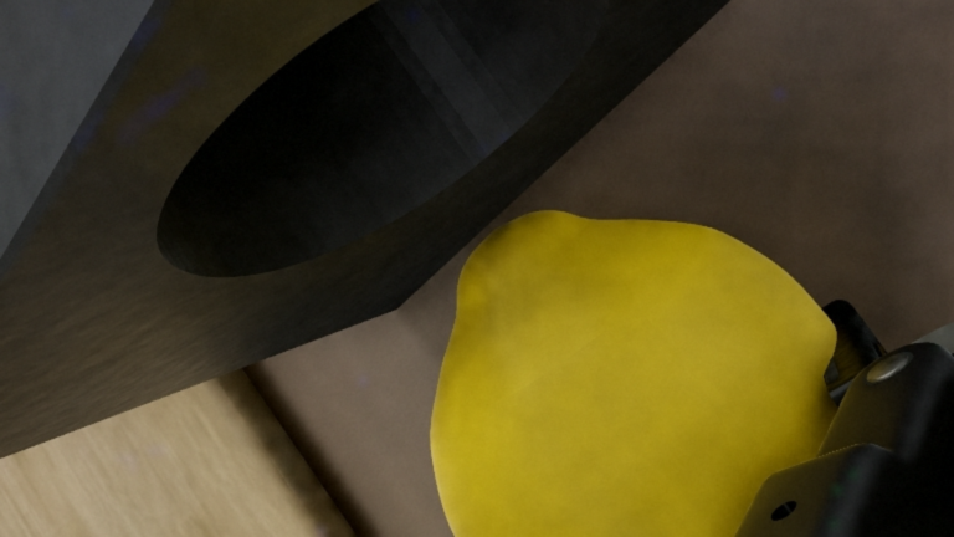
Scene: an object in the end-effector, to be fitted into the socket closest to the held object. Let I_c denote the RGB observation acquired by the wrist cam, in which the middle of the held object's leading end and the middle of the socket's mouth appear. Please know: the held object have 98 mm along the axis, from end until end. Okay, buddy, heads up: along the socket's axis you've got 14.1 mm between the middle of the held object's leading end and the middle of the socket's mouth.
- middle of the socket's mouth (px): (399, 134)
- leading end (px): (495, 228)
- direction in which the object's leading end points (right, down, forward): [-0.57, -0.82, -0.06]
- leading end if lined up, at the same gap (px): (459, 220)
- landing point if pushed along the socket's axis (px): (442, 152)
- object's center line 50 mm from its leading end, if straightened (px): (703, 524)
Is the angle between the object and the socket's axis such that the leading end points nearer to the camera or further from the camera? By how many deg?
nearer, 14°
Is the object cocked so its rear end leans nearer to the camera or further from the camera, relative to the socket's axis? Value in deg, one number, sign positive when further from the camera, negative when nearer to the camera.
14
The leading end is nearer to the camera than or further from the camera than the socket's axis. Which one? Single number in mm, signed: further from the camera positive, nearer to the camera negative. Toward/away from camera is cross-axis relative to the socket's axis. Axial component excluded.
16.8
